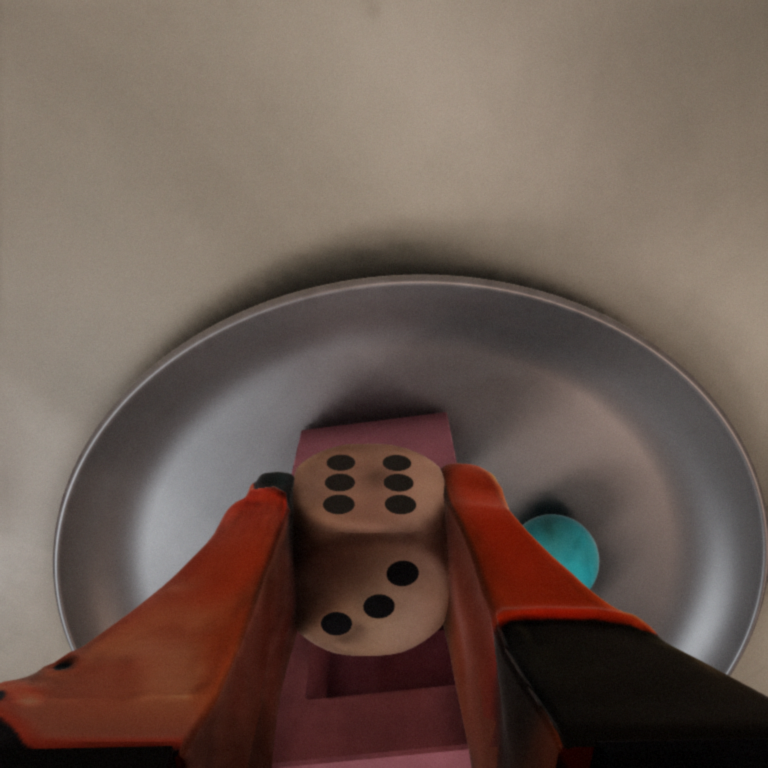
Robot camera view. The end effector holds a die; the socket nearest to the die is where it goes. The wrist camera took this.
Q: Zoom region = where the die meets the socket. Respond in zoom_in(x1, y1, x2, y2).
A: zoom_in(150, 348, 570, 768)
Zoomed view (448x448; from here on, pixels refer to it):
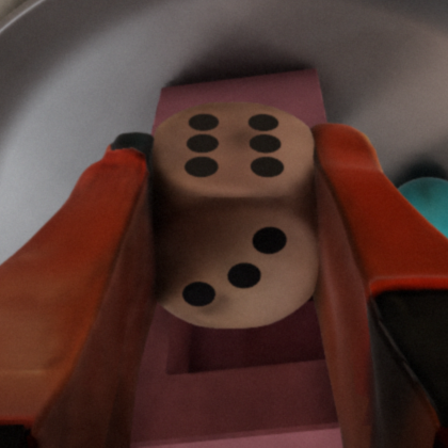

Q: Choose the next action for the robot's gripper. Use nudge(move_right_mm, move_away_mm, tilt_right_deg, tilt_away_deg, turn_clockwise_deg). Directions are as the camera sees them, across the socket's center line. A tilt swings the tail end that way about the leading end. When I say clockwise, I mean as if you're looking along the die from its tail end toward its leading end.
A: nudge(2.2, 2.8, -9, 3, 1)
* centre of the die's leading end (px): (231, 270)
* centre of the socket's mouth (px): (249, 301)
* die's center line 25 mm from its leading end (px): (233, 161)
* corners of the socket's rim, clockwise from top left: (179, 256), (318, 240), (335, 358), (164, 375)
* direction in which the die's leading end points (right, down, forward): [-0.03, 0.89, 0.45]
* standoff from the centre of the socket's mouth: 11.5 mm
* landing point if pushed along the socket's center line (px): (240, 315)
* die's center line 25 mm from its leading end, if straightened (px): (209, 159)
